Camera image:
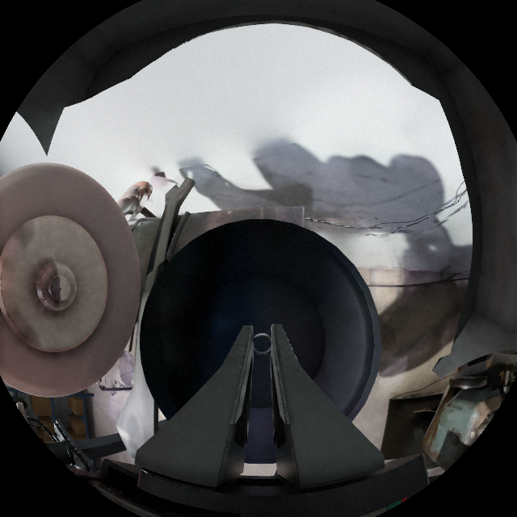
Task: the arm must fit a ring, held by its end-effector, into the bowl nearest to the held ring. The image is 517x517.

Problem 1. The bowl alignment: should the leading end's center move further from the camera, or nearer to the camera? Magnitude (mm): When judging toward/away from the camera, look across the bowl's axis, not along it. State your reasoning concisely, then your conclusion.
Leading end at (262, 343), bowl at (233, 342)
Gap along the axis ≈ 17.1 mm
Pushed straight in, it lands at (269, 342)
Its miss has a component of 35.9 px nearer to the camera
Scale that way ≈ 1.45 px/mm
Offset = 35.9 / 1.45 = 24.8 mm
So: Further, 24.8 mm

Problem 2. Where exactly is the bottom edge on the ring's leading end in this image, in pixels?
(262, 353)

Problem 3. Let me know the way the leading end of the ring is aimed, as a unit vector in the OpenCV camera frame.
[0.02, 0.22, 0.98]
